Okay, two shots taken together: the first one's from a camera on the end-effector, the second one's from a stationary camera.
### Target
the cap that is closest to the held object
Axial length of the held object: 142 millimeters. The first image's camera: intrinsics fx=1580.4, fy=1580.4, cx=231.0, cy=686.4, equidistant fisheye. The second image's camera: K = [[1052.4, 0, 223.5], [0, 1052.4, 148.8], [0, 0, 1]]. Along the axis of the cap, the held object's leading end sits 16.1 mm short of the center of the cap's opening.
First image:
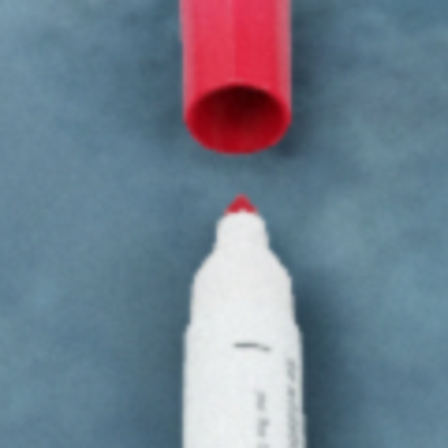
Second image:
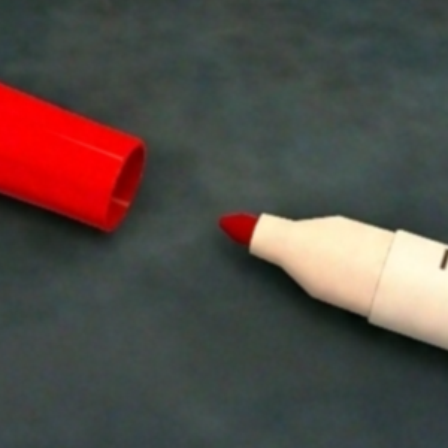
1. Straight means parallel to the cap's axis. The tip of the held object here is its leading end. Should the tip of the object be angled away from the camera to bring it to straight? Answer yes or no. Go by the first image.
no
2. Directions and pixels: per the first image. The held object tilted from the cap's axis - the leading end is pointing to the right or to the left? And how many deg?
right, 0.6°
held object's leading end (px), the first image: (241, 199)
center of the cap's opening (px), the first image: (238, 119)
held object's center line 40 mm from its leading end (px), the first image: (243, 421)
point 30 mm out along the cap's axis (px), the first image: (242, 275)
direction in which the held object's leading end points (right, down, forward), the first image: [0.00, -0.87, 0.49]
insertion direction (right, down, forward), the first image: [-0.02, -0.90, 0.43]
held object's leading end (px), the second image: (220, 221)
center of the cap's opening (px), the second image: (126, 186)
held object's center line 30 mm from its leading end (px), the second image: (408, 284)
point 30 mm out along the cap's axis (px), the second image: (305, 254)
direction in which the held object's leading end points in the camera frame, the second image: [-0.93, -0.29, 0.23]
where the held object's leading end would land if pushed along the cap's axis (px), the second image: (126, 185)
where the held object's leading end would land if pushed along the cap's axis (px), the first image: (238, 119)
